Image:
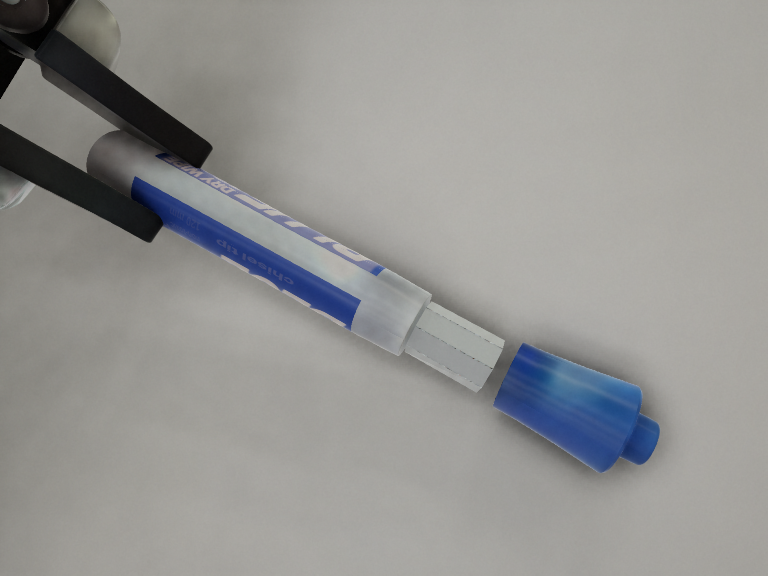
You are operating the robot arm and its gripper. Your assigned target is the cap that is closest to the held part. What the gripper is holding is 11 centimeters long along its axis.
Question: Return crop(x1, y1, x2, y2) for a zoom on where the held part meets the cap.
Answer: crop(320, 230, 540, 450)
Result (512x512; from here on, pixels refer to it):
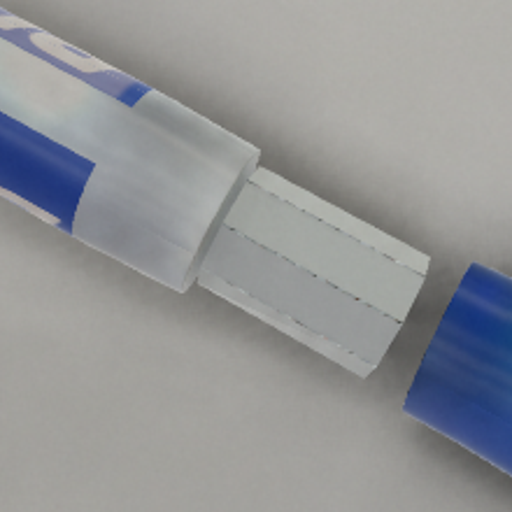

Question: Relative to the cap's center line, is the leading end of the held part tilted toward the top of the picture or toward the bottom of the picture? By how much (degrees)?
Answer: down, 2 degrees

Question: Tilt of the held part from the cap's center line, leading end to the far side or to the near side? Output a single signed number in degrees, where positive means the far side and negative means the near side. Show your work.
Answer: Leading end at (397, 317)
30 mm back along its center line: (123, 167)
If it were straight, that would be at (132, 185)
The difference has a component of 20.3 px to the near side
At about 3.65 px/mm, that's 20.3 / 3.65 = 5.6 mm
Its back end leans asin(5.6 / 30) = 11° that way, so its leading end points to the far side
Answer: 11

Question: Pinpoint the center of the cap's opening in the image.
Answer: (438, 335)

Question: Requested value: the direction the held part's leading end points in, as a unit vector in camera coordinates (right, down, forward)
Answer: [0.86, 0.47, -0.20]

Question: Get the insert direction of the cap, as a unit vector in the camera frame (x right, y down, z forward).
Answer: [0.84, 0.40, -0.37]

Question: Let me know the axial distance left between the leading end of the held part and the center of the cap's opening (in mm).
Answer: 3.9 mm

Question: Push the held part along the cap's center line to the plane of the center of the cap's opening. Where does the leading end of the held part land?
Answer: (436, 337)
